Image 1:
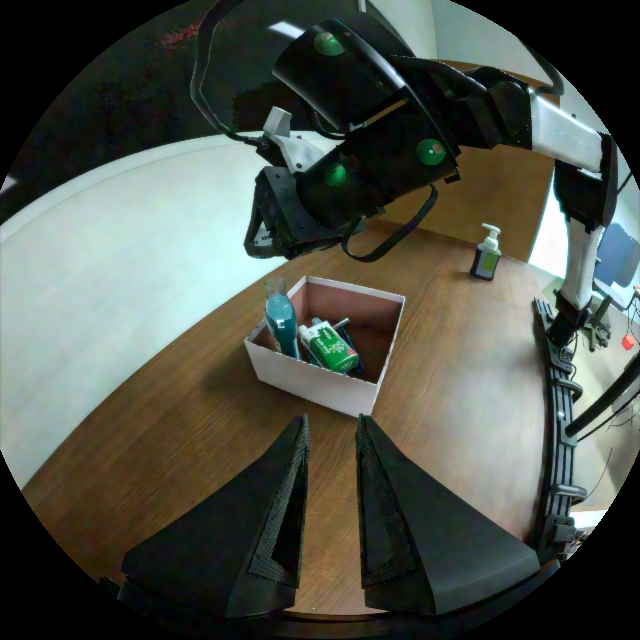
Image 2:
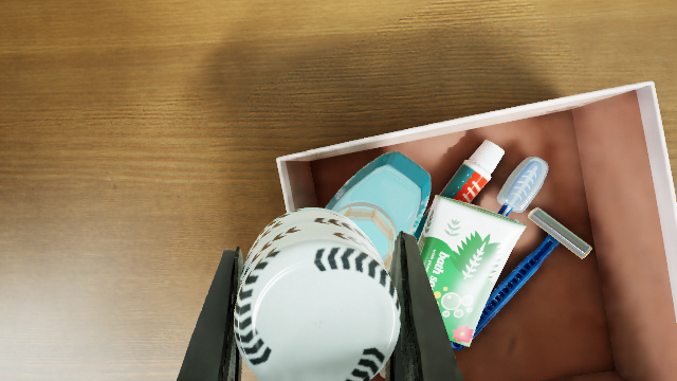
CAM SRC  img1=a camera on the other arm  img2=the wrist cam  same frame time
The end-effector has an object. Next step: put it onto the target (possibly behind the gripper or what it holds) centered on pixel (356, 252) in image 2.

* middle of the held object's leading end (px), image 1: (262, 254)
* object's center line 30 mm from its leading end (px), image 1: (263, 228)
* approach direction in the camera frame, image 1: [0.04, 0.76, 0.65]
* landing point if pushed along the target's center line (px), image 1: (267, 283)
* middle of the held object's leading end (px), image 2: (312, 269)
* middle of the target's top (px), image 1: (274, 281)
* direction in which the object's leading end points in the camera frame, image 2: [-0.10, -0.12, 0.99]
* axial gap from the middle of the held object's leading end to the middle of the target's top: 39.0 mm
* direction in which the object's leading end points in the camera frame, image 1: [-0.13, 0.83, 0.54]
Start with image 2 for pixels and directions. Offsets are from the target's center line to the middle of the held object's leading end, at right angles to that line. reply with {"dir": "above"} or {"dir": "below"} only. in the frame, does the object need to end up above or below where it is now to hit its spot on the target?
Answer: {"dir": "below"}
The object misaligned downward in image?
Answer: No
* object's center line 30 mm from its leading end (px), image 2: (317, 316)
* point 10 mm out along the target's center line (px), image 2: (354, 259)
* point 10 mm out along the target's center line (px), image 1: (273, 274)
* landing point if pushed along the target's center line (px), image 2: (330, 241)
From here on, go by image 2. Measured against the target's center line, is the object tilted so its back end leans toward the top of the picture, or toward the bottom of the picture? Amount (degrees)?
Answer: down, 3.2°
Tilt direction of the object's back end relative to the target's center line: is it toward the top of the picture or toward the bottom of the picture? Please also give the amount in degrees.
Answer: down, 3.2°
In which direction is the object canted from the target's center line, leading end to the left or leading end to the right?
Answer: left
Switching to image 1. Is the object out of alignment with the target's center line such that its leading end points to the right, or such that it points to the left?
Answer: left
